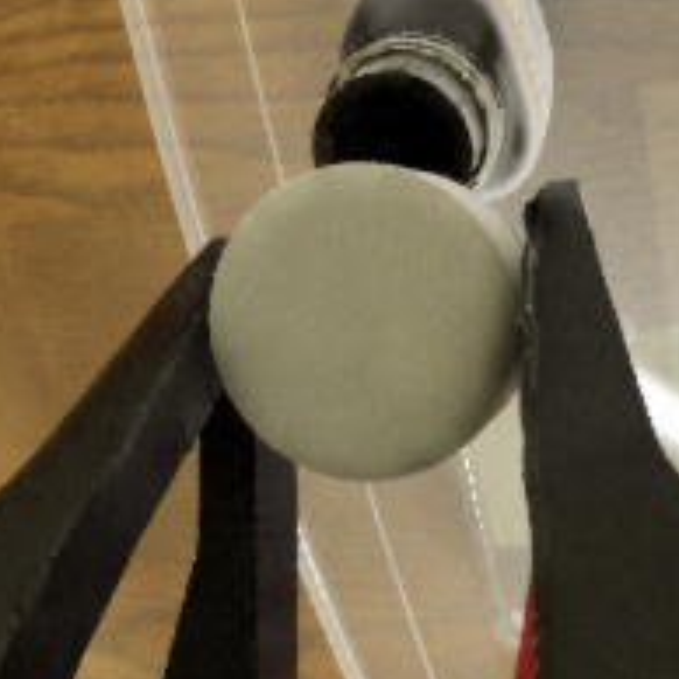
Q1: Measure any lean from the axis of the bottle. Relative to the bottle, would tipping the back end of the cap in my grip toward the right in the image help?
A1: Yes
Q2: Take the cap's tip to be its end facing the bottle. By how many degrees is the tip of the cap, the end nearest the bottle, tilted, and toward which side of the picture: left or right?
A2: 3.1° to the right
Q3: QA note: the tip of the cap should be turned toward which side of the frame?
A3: Left
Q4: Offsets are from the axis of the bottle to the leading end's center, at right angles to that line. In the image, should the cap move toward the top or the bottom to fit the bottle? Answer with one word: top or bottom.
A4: top
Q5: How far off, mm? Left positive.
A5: -10.1 mm
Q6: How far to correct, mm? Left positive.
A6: 10.1 mm
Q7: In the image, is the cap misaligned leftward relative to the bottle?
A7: No
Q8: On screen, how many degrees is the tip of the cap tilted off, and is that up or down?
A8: 22.7°, down
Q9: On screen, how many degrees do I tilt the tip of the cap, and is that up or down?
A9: 22.7°, up
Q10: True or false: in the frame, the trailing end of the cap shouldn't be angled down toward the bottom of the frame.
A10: False
